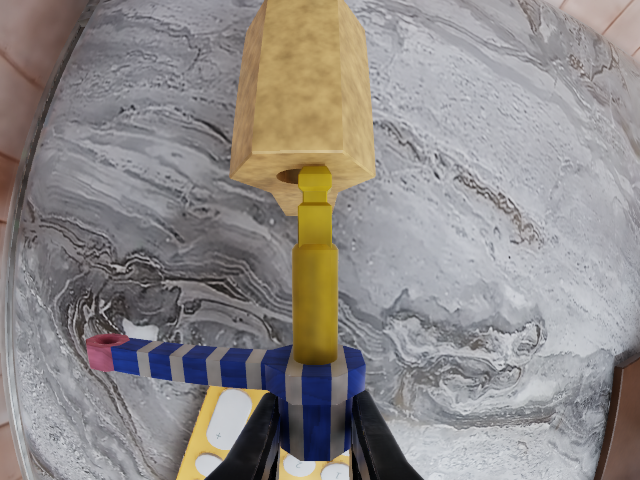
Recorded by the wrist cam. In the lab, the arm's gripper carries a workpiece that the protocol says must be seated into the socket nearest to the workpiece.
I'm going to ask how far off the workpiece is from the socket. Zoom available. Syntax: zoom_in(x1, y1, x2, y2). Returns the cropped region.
zoom_in(180, 100, 400, 320)
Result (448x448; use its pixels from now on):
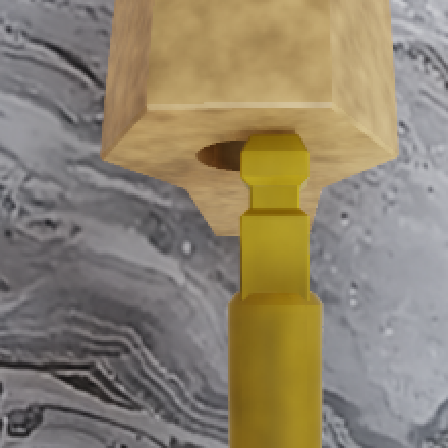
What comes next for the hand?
Swing the workpiece's back end 7° toward the viewer, pivoting on its leading end. Shift the workpiece 4 mm to the left and 10 mm away from the viewer. Then push it straight in.
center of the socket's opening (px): [247, 156]
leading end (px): [275, 138]
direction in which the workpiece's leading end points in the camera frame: [0.00, -1.00, 0.00]
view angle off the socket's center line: 72°
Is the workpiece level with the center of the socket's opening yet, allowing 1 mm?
yes
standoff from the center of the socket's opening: 1 mm
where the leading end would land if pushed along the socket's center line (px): [275, 132]
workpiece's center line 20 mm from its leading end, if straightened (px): [274, 293]
